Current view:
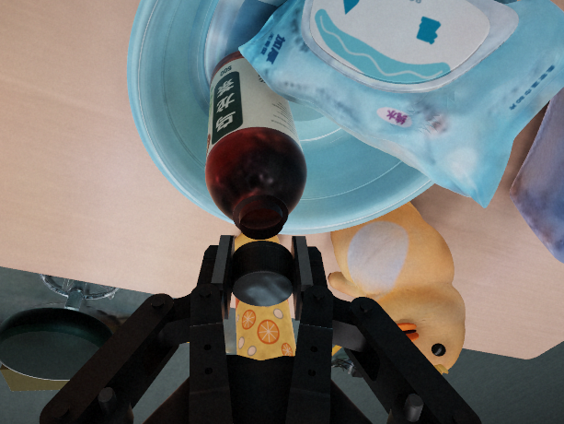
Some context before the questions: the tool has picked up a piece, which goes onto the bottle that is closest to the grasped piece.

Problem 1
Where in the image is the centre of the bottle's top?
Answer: (260, 216)

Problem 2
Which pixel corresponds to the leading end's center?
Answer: (262, 260)

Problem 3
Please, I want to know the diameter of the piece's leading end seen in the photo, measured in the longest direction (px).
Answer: 61

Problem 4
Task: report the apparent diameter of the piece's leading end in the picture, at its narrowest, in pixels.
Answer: 39

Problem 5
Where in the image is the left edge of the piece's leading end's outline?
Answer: (232, 261)

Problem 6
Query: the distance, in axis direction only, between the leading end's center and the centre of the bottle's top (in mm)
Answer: 33.7

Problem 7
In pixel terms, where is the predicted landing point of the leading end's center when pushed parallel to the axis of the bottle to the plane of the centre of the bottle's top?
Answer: (257, 214)

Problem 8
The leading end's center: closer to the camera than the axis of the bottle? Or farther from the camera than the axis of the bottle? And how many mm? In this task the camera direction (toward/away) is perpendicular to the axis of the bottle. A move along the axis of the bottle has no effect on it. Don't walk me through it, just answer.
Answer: 1.8 mm closer

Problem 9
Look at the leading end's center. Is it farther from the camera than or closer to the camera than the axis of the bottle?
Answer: Closer

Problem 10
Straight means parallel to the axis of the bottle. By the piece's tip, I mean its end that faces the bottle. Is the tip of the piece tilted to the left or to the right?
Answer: The tip is tilted to the right.

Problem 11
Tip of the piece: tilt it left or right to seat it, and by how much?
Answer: Left by 5°

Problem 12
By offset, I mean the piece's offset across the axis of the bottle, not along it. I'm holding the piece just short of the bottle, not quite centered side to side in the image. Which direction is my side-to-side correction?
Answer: Rightward.

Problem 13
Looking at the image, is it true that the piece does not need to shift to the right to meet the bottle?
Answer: No

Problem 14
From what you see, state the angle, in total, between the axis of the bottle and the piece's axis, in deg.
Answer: 5
